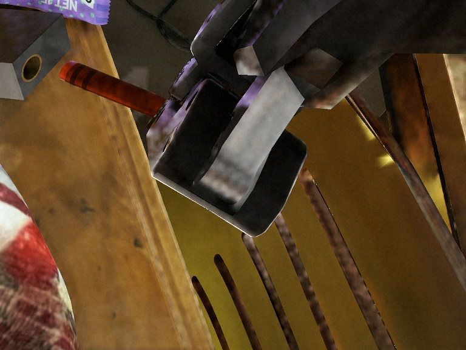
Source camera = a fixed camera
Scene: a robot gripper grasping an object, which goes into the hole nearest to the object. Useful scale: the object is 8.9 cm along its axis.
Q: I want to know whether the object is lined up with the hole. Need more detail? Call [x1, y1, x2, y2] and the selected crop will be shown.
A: [0, 0, 180, 180]
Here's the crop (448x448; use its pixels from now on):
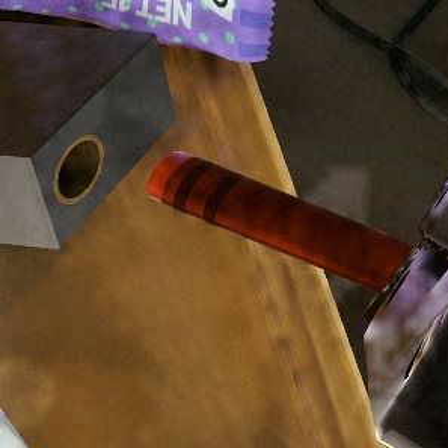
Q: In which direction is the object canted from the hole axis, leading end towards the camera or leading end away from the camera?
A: Towards
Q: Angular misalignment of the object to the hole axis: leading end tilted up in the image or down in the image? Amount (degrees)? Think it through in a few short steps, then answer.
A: Leading end at (163, 173)
30 mm back along its center line: (332, 241)
If it were straight, that would be at (338, 190)
The difference has a component of 52.0 px down in the image
At about 6.43 px/mm, that's 52.0 / 6.43 = 8.1 mm
Its rear end leans asin(8.1 / 30) = 16° that way, so its leading end points up in the image
=> Up, 16 degrees
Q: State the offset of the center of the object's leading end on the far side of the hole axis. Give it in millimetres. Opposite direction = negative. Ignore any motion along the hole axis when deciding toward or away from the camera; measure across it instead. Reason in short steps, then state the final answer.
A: Leading end at (163, 173), hole at (79, 169)
Gap along the axis ≈ 11.6 mm
Pushed straight in, it lands at (98, 167)
Its miss has a component of 18.9 px away from the camera
Scale that way ≈ 3.45 px/mm
Offset = 18.9 / 3.45 = 5.5 mm
=> 5.5
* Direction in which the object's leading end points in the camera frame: [-0.92, -0.38, 0.09]
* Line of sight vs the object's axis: 66 degrees
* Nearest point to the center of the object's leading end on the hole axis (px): (145, 175)
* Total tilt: 16 degrees
